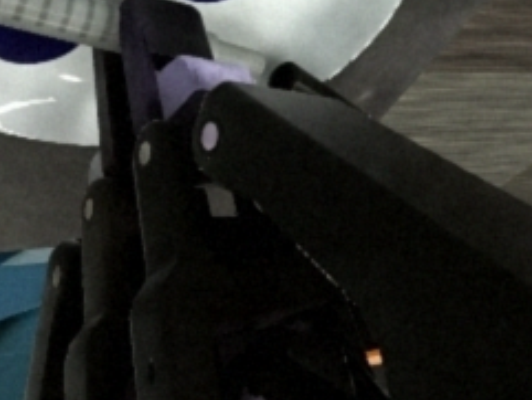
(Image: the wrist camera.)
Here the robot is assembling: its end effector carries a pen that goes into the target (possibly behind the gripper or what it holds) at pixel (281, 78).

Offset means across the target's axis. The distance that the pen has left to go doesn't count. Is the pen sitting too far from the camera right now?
Yes
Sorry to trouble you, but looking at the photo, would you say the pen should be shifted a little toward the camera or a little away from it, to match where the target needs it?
toward
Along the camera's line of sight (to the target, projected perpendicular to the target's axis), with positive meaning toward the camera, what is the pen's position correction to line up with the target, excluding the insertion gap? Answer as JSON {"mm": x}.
{"mm": 6}
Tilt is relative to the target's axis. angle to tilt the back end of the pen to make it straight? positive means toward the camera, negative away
-5°
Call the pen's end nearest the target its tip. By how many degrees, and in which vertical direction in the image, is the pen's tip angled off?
15° up
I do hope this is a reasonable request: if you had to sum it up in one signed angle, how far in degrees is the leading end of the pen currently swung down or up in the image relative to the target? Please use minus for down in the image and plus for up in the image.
+15°
